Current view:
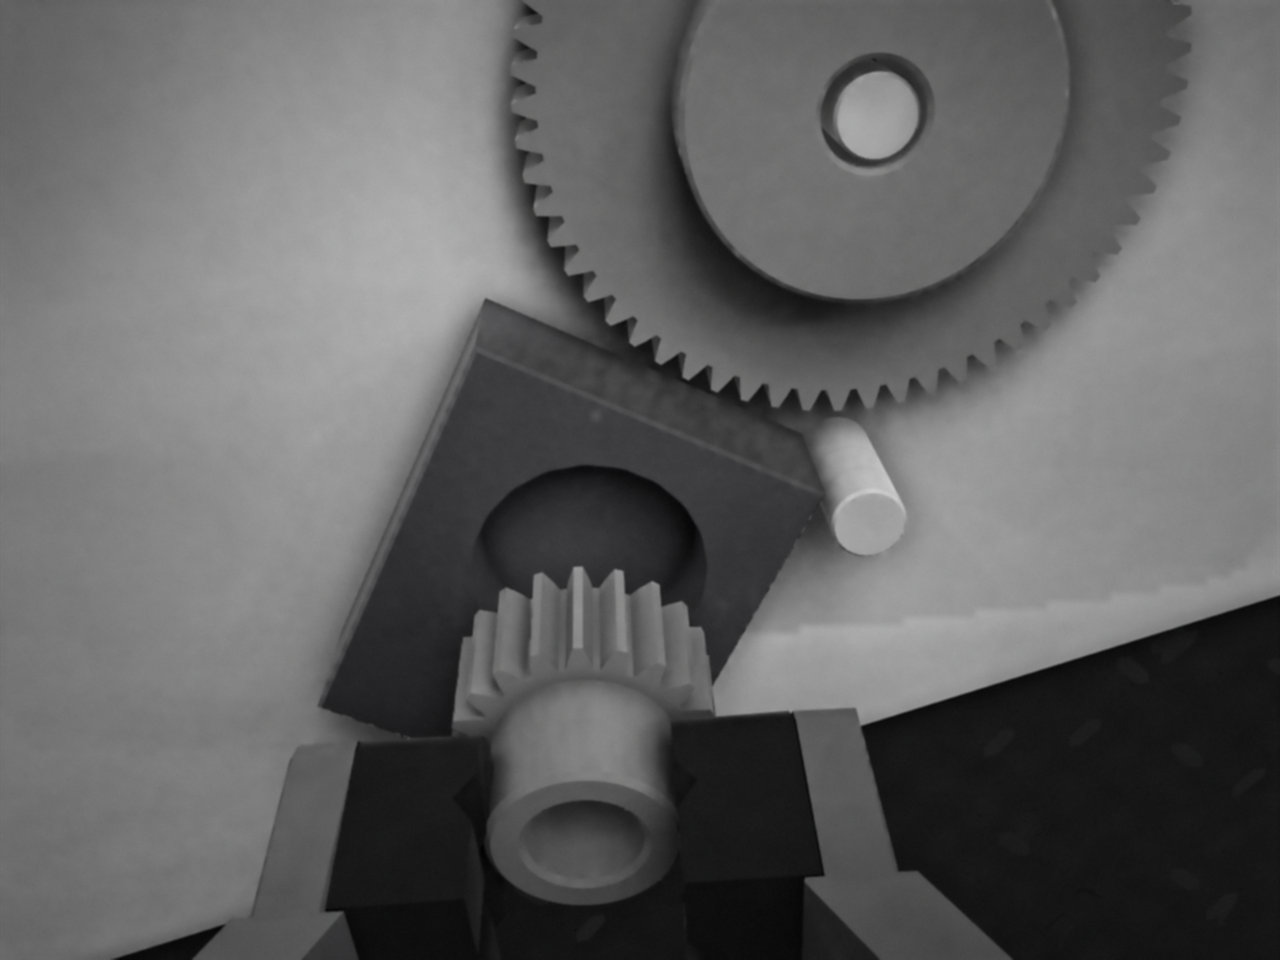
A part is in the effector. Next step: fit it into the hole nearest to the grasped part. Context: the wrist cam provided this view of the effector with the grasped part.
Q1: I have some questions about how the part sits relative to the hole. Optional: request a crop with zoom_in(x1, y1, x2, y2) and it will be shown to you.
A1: zoom_in(220, 320, 860, 960)
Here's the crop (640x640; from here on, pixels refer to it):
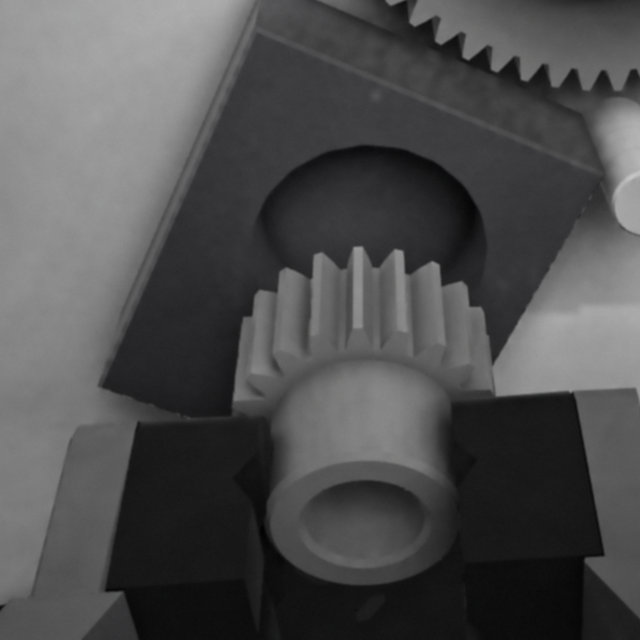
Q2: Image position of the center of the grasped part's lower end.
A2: x=364, y=343
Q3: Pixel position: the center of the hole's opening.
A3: x=369, y=252
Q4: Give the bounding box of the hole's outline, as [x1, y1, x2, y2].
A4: [251, 145, 486, 351]
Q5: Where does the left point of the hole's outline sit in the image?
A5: x=250, y=254
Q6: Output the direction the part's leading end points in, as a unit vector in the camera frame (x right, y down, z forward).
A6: [-0.04, -0.57, 0.82]
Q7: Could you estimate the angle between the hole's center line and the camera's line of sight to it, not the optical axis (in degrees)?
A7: 29°
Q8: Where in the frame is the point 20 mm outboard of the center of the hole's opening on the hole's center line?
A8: x=371, y=363
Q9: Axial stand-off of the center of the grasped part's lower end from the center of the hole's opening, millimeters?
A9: 16.7 mm
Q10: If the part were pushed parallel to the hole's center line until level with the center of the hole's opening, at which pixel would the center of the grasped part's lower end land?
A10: x=363, y=253
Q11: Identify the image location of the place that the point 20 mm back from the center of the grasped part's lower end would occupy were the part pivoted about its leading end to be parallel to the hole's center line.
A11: x=365, y=489
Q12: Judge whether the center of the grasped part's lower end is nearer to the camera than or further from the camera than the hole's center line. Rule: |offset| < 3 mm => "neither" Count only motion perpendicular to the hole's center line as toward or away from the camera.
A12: neither
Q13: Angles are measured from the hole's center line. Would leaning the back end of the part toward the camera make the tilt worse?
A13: No
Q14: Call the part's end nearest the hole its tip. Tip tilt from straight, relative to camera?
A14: 9° toward the camera.
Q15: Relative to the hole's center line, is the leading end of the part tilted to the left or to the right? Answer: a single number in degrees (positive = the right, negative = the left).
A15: 0
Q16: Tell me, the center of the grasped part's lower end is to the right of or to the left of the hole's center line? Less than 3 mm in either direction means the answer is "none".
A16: none
